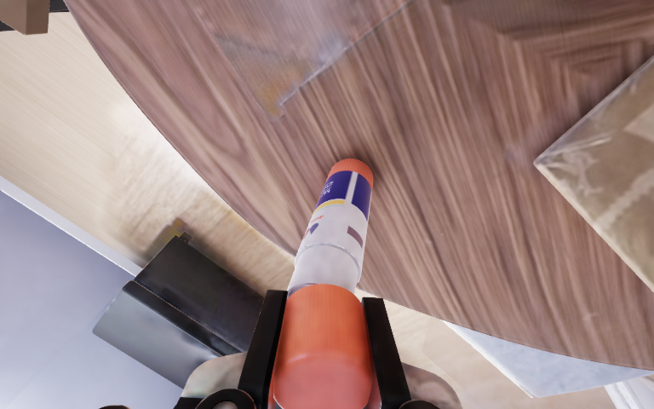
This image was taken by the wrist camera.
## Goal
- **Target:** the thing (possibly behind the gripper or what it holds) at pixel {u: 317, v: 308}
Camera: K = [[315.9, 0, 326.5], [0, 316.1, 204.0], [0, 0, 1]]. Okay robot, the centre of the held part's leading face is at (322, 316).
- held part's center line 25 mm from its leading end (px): (322, 389)
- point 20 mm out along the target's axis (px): (302, 363)
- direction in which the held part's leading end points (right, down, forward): [-0.01, -0.42, 0.91]
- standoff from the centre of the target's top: 4.7 mm
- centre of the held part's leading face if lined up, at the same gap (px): (314, 319)
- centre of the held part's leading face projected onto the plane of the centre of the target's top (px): (325, 304)
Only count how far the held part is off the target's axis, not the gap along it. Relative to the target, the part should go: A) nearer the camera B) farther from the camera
B
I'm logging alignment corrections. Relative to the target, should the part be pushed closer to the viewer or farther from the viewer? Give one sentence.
It should be pushed farther from the viewer.
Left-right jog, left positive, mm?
2.5 mm
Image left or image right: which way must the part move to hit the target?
Image left
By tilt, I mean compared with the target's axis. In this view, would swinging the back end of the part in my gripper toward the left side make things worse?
No
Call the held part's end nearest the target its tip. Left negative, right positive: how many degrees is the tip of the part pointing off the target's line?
-10°
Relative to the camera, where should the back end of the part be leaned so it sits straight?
Away from the camera
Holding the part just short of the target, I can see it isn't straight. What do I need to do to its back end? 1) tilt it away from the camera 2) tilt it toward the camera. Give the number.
1
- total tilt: 13°
